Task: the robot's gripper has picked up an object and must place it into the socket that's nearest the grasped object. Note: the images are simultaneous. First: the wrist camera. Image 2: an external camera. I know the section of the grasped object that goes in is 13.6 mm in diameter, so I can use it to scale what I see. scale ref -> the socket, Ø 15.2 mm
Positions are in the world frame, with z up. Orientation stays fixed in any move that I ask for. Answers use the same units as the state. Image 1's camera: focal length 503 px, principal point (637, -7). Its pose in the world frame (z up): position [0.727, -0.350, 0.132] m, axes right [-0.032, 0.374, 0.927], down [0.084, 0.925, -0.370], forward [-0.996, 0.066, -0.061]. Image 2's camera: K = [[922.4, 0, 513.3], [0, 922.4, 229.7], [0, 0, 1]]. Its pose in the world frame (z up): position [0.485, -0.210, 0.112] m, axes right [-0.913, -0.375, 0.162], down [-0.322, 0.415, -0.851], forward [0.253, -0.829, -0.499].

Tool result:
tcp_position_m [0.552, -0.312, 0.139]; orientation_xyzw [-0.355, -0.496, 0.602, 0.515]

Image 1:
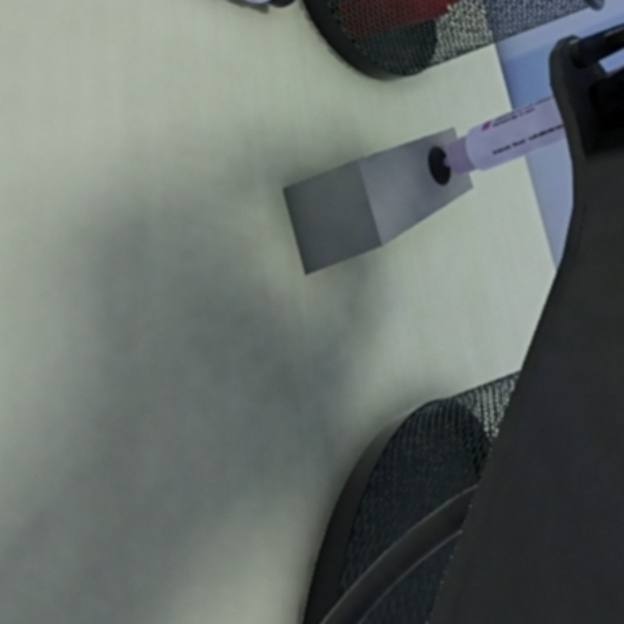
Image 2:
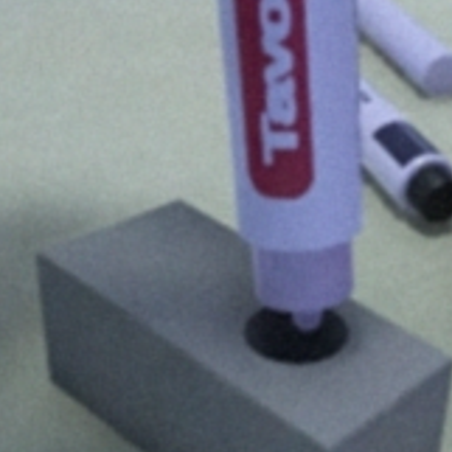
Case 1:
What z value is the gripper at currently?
0.139
